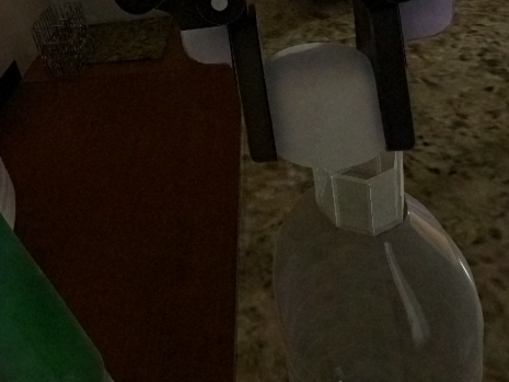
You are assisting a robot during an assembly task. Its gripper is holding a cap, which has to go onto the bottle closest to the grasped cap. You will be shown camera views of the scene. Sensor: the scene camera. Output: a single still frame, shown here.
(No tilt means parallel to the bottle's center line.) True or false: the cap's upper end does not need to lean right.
false

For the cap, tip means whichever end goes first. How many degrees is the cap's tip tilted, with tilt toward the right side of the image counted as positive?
2.3°

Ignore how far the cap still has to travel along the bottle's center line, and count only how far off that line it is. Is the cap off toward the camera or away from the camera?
toward the camera

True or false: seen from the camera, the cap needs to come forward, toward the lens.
False

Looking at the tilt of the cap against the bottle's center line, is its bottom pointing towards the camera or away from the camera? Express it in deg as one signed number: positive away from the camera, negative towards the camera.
-15.4

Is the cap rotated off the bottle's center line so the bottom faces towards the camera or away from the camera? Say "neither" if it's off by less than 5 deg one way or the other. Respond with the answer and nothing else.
Towards
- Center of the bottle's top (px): (355, 148)
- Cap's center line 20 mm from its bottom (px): (315, 66)
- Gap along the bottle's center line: 6 mm
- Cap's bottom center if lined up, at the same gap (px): (353, 132)
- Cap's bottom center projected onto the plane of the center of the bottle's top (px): (328, 155)
